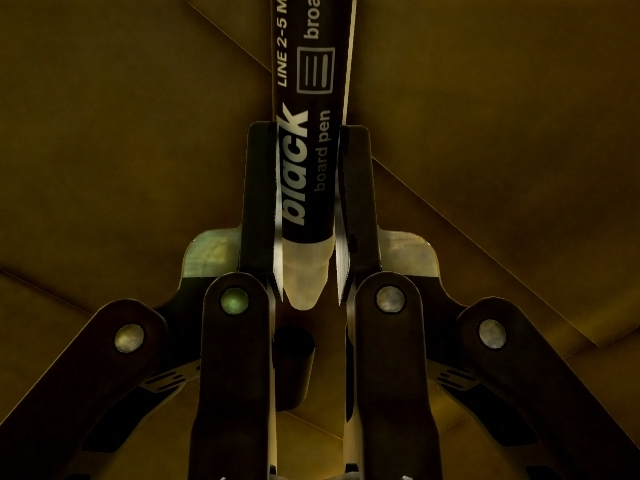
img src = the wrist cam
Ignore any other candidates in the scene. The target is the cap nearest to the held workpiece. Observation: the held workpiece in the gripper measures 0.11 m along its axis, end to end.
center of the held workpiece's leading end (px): [302, 301]
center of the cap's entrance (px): [292, 342]
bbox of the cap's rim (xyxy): [270, 326, 314, 359]
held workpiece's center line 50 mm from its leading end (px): [308, 155]
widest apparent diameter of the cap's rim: 44 px
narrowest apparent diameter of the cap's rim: 32 px
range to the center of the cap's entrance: 15.8 cm
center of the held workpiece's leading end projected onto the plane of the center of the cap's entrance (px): [293, 337]

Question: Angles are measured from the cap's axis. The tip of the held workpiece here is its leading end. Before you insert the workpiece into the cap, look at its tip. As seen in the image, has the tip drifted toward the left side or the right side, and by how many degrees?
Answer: The right side, 9.6 degrees

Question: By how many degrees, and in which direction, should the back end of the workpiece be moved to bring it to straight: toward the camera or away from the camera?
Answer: 3.7°, away from the camera

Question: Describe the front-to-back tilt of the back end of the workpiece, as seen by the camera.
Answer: Leaning toward the camera
